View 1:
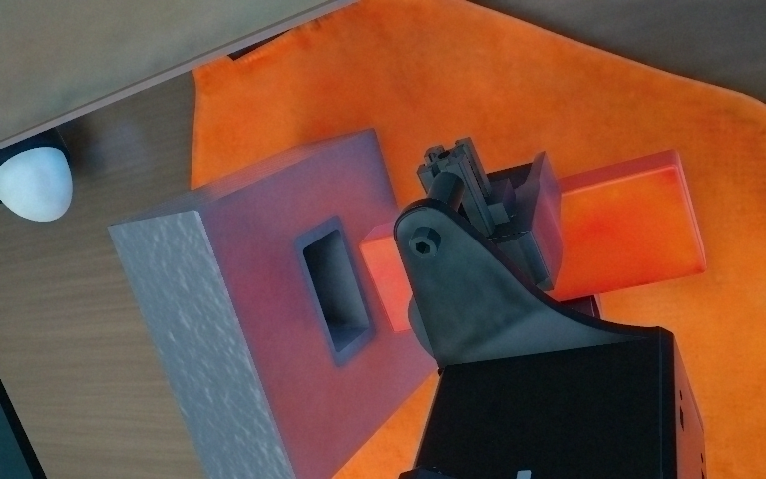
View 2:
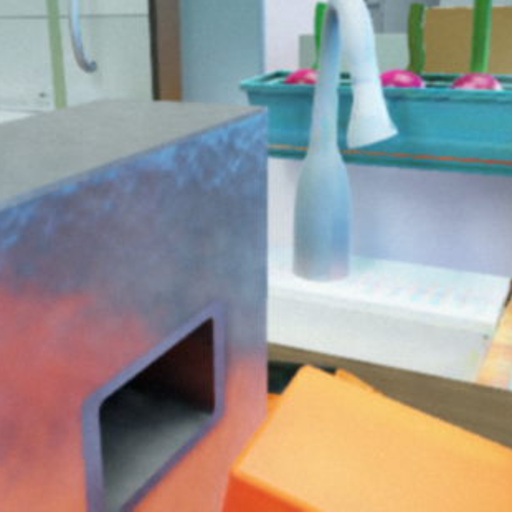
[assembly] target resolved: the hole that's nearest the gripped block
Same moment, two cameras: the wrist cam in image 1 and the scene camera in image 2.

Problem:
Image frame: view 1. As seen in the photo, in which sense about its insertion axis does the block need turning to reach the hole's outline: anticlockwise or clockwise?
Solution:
clockwise

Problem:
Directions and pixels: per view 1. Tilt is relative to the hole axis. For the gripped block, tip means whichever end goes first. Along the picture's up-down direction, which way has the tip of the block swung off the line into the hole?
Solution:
Downward

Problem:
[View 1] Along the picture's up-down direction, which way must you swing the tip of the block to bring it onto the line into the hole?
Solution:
Upward

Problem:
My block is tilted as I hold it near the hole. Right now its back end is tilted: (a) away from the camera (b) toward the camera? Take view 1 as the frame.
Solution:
a

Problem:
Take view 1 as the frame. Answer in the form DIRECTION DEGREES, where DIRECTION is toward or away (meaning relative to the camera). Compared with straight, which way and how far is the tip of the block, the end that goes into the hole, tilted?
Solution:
toward 11

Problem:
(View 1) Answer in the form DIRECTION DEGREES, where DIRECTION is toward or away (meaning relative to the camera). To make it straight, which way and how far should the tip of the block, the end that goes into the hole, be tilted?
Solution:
away 11

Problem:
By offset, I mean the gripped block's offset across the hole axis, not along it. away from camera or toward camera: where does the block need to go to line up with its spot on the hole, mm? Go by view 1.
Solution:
toward camera, 2 mm

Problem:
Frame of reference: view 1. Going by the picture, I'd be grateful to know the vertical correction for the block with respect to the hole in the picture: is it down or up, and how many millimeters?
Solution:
Down, 2 mm

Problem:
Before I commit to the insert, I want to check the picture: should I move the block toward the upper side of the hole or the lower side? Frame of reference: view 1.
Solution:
Move it toward the lower side in the picture.

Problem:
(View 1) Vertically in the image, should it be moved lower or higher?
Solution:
Lower
